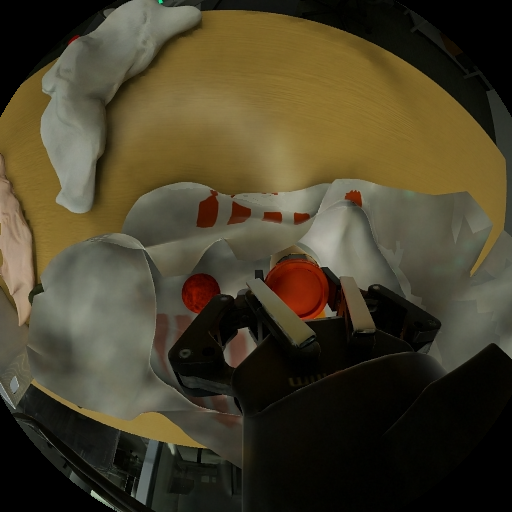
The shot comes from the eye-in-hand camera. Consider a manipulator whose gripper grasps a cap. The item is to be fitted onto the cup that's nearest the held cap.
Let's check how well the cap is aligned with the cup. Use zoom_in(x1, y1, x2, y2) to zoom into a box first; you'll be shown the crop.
zoom_in(230, 200, 360, 330)
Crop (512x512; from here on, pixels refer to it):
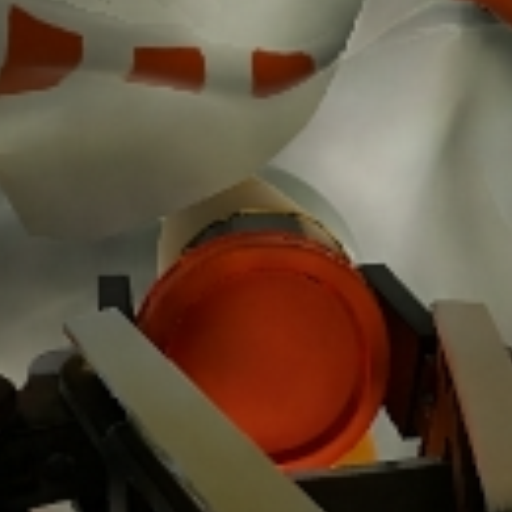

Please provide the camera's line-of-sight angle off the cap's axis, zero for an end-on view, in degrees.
23

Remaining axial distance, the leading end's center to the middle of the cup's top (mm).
22.3 mm

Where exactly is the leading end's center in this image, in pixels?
(259, 360)

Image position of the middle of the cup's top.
(262, 305)

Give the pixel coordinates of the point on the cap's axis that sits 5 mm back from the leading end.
(265, 368)

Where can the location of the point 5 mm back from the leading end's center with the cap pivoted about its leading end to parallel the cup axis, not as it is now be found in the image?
(266, 371)

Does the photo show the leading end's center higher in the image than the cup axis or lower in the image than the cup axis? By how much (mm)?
2.6 mm lower

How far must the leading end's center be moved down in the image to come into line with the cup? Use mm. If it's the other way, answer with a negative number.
-2.6

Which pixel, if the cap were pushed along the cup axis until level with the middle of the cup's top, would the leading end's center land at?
(233, 317)

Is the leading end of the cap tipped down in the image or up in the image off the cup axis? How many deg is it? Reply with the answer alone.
7° down

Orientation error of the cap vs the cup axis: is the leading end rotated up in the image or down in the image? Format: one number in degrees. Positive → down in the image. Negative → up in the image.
7
